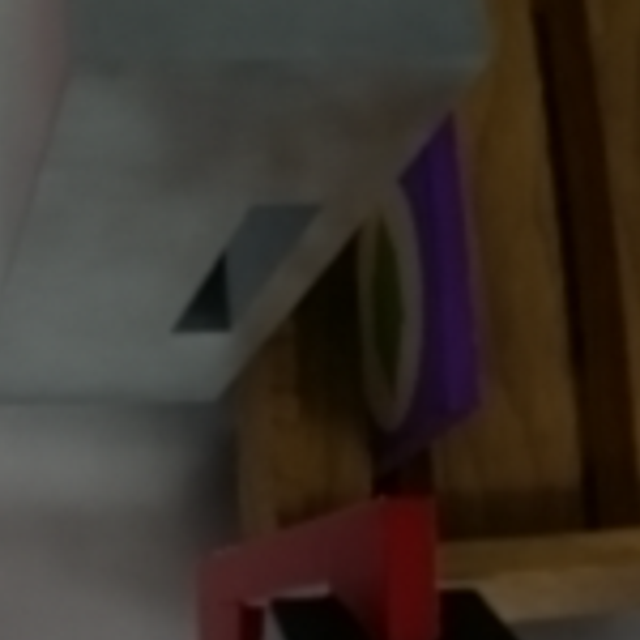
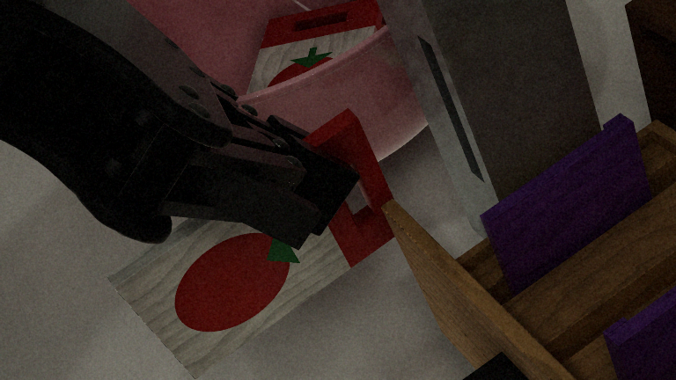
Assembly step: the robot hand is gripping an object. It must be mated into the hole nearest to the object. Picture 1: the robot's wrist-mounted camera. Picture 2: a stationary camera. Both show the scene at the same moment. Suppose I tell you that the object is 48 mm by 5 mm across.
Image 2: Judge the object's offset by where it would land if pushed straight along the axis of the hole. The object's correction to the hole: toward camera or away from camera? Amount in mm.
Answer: Away from camera, 4.5 mm.
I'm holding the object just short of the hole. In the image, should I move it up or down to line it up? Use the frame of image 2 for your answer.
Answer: up
